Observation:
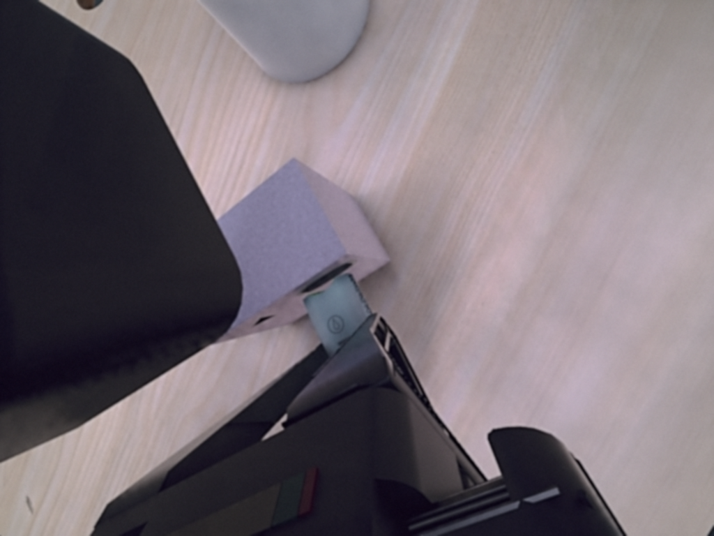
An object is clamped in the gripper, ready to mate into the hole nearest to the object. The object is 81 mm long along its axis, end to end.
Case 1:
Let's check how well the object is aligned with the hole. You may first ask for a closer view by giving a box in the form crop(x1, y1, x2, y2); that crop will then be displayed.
crop(280, 260, 380, 360)
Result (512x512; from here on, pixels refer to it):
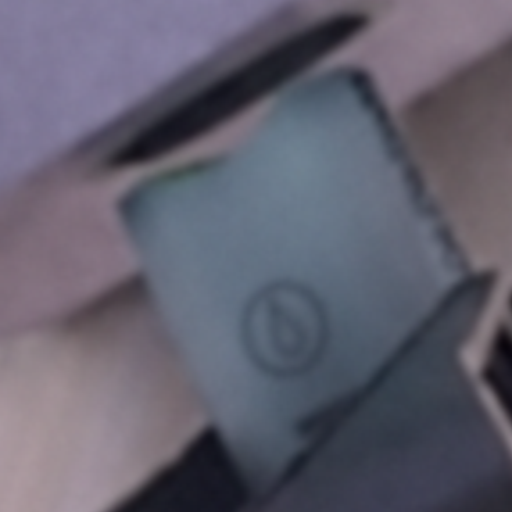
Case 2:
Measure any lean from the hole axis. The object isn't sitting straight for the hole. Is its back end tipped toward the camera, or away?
Toward
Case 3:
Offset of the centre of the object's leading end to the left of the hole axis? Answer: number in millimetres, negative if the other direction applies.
1.6
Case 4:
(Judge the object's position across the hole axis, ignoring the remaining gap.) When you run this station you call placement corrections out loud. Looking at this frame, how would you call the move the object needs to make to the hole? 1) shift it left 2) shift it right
2
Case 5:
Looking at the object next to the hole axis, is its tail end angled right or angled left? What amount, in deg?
2° left
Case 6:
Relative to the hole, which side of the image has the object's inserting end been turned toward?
Right
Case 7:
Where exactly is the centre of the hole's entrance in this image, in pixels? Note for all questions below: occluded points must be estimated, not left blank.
(239, 92)
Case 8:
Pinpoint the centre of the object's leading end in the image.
(242, 138)
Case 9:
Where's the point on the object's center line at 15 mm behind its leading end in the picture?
(318, 297)
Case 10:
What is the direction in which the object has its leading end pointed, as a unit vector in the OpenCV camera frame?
[-0.44, -0.85, 0.28]
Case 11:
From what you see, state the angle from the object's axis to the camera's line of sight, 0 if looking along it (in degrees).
74
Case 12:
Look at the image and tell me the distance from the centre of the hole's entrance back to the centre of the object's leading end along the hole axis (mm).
3.8
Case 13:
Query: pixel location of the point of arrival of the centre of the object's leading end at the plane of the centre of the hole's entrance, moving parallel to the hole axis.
(222, 99)
